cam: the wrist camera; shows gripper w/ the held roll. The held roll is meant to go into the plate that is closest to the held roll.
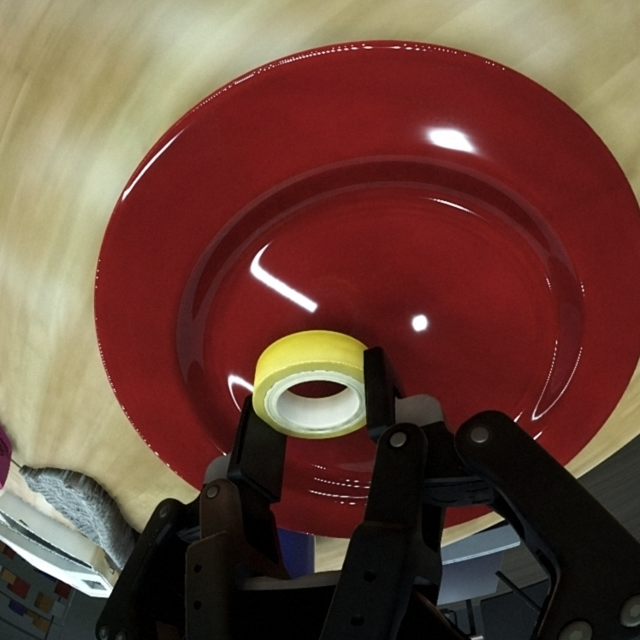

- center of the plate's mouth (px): (391, 399)
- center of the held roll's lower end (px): (316, 374)
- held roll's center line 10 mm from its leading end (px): (317, 396)
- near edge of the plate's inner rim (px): (391, 135)
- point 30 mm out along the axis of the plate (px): (400, 455)
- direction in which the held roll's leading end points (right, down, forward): [-0.06, -0.66, 0.75]
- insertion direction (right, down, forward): [0.03, -0.51, 0.86]
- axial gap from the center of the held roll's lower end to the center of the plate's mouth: 6.3 mm
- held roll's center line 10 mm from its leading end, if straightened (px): (314, 392)
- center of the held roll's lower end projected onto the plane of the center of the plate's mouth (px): (317, 364)
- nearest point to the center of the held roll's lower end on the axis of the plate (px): (393, 409)
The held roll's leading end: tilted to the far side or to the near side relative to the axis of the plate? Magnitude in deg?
near side, 10°
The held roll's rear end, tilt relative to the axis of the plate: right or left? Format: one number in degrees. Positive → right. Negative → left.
4
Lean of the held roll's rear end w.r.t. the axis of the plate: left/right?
right
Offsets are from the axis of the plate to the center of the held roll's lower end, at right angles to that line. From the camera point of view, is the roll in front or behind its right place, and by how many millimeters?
In front, 20.1 mm
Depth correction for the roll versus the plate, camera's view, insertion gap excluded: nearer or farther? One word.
farther
